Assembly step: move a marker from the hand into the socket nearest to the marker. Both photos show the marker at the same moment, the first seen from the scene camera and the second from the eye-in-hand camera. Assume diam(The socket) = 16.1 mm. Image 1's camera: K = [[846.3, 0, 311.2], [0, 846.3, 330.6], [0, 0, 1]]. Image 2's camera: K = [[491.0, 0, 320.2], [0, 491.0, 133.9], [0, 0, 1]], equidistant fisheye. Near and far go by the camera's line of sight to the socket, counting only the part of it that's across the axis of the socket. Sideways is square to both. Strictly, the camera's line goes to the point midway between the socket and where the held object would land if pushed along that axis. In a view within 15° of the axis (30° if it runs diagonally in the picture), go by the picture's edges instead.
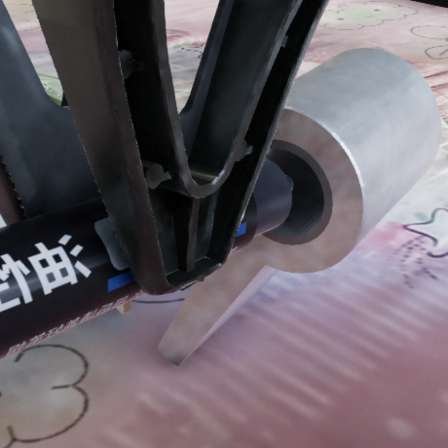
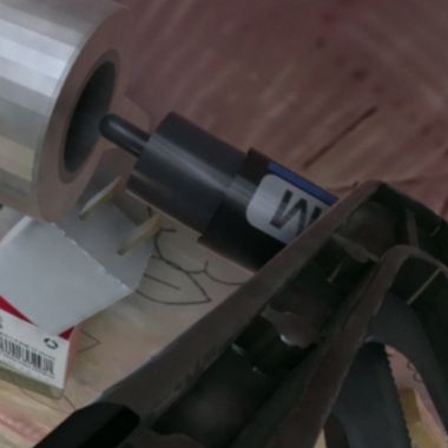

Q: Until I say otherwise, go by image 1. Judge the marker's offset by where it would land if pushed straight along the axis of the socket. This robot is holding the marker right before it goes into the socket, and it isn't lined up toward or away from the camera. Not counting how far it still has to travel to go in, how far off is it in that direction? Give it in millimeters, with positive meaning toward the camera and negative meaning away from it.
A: +4 mm
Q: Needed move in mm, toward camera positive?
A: -4 mm
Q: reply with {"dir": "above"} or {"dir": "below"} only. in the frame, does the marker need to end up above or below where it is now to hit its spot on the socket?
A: {"dir": "below"}
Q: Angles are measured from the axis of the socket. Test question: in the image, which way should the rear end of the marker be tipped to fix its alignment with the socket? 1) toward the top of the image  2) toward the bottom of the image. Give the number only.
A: 2
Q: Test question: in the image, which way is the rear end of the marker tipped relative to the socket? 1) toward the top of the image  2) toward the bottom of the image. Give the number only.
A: 1
